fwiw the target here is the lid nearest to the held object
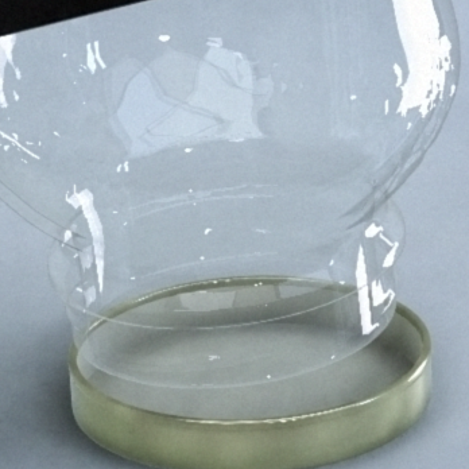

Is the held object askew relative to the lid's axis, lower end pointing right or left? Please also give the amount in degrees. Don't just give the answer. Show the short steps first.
Lower end at [235, 321]
50 mm back along its center line: [203, 60]
If it were straight, that would be at [222, 58]
The difference has a component of 18.7 px left
At about 5.73 px/mm, that's 18.7 / 5.73 = 3.3 mm
Its top leans asin(3.3 / 50) = 4° that way, so its lower end points right
=> right, 4 deg
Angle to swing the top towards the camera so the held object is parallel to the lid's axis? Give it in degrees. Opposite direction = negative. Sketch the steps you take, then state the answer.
Lower end at [235, 321]
50 mm back along its center line: [203, 60]
If it were straight, that would be at [222, 58]
The difference has a component of 1.0 px closer to the camera
At about 1.89 px/mm, that's 1.0 / 1.89 = 0.5 mm
Its top leans asin(0.5 / 50) = 1° that way, so its lower end points farther from the camera
=> -1
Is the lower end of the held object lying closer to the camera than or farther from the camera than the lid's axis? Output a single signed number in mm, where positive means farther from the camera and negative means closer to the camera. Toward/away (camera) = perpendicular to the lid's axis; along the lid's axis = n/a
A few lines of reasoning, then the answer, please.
Lower end at [235, 321], lid at [249, 345]
Gap along the axis ≈ 5.9 mm
Pushed straight in, it lands at [236, 350]
Its miss has a component of 4.5 px closer to the camera
Scale that way ≈ 2.23 px/mm
Offset = 4.5 / 2.23 = 2.0 mm
=> -2.0
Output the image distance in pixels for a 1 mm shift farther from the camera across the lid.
2.2
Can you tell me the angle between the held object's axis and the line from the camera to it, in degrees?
66 deg
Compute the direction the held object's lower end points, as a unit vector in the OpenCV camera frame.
[0.12, 0.91, 0.40]
